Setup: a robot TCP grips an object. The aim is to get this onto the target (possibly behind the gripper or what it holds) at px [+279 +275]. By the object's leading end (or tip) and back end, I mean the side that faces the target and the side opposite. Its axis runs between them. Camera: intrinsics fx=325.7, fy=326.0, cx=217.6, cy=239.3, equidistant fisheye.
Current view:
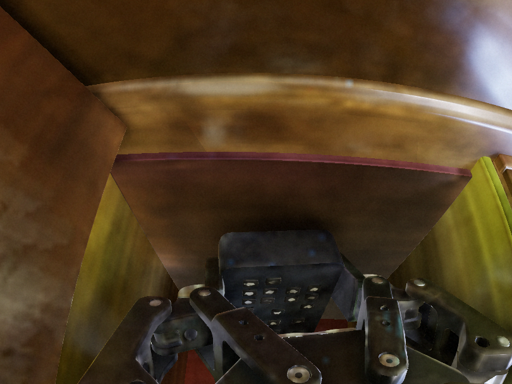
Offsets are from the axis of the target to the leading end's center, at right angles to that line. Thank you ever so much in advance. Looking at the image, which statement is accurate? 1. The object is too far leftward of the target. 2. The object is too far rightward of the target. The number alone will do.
1
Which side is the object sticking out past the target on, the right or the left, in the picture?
left
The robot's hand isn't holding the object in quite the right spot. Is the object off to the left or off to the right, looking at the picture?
It's off to the left.
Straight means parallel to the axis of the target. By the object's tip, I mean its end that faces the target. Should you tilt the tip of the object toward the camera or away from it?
toward
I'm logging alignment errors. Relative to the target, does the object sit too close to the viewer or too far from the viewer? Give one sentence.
It sits too close to the viewer.
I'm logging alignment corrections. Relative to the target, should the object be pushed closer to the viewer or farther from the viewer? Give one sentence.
It should be pushed farther from the viewer.
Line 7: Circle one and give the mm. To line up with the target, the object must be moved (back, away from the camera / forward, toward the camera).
Back, away from the camera, 11 mm
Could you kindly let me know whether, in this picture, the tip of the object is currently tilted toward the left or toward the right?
The tip is tilted toward the left.
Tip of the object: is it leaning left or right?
Left.
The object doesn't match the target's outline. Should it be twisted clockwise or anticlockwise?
anticlockwise
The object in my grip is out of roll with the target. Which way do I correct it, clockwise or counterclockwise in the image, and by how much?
Counterclockwise, by 5°.
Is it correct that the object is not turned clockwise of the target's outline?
No
